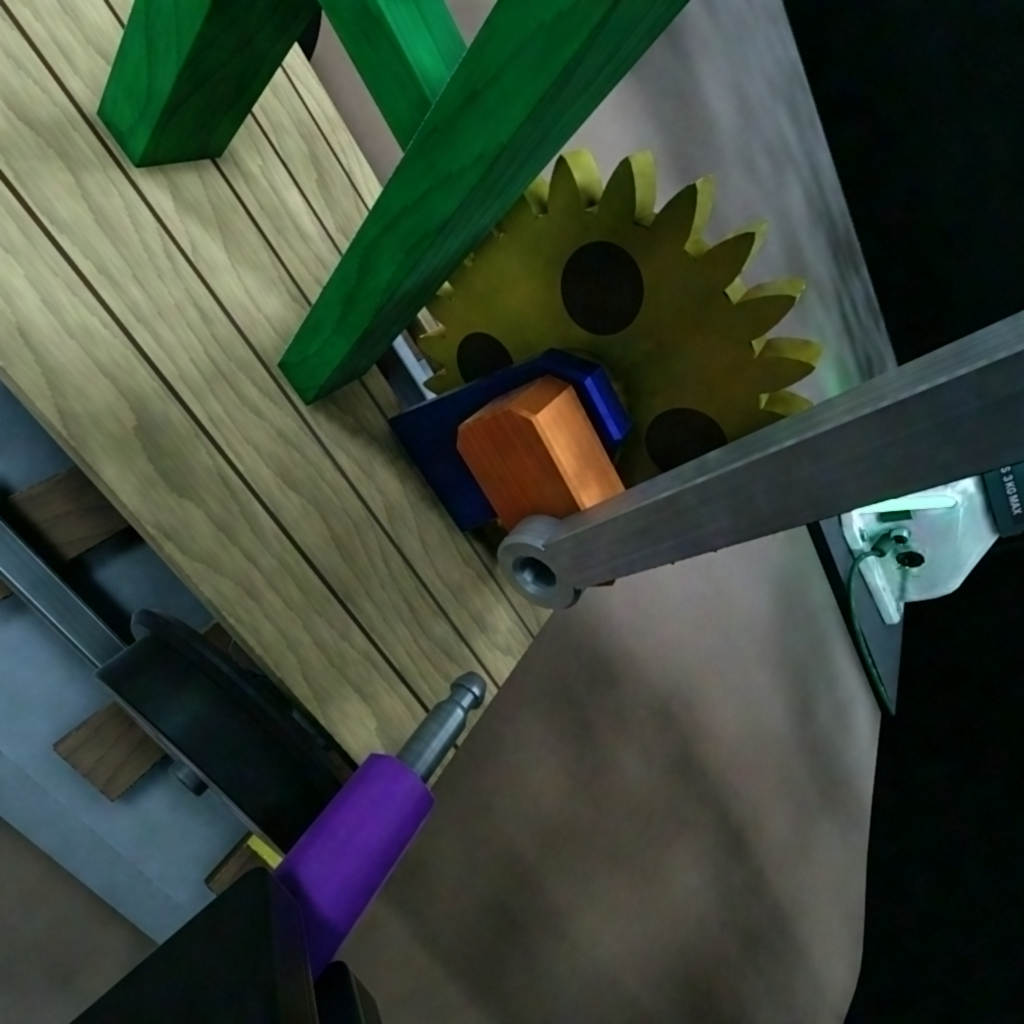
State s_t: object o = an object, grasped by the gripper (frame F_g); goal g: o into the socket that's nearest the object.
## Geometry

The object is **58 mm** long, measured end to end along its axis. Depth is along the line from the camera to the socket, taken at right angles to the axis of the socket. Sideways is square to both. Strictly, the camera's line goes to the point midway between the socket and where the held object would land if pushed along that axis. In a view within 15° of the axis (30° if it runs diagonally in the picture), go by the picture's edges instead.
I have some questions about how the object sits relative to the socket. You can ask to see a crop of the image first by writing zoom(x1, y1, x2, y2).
zoom(270, 520, 660, 910)
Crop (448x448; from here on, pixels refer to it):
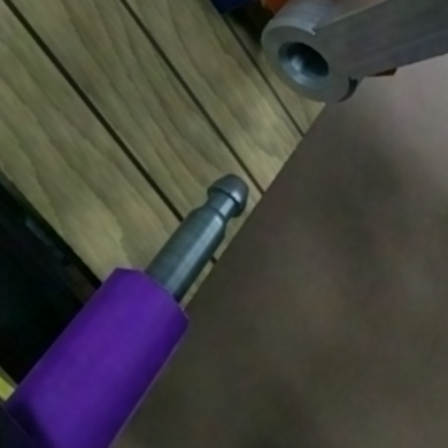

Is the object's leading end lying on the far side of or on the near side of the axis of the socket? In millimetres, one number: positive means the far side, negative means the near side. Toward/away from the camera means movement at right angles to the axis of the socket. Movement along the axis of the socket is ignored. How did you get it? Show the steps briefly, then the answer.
Leading end at x=237, y=183, socket at x=304, y=65
Gap along the axis ≈ 11.0 mm
Pushed straight in, it lands at x=277, y=130
Its miss has a component of 67.8 px to the far side
Scale that way ≈ 3.63 px/mm
Offset = 67.8 / 3.63 = 18.7 mm
So: 18.7

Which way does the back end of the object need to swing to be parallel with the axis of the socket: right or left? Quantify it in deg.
0°

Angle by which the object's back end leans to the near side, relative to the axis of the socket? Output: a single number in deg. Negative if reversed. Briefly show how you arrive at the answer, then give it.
If it were straight, the object would be seen about 67° from end-on
It's seen about 59° from end-on
Its back end leans 67 - 59 = 8° to the near side, so its leading end points to the far side
So: 8

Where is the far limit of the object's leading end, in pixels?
x=231, y=191

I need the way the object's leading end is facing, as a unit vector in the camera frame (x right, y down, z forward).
[0.49, -0.49, 0.73]

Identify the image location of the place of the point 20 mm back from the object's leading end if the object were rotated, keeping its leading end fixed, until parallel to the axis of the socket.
x=146, y=305
